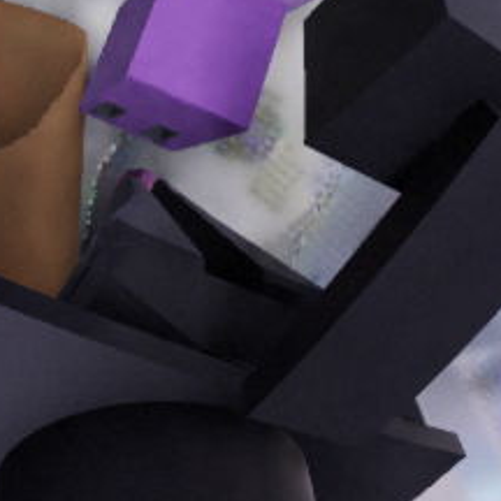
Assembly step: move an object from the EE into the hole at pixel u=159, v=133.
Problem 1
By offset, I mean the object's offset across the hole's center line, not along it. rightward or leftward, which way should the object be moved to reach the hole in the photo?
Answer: rightward
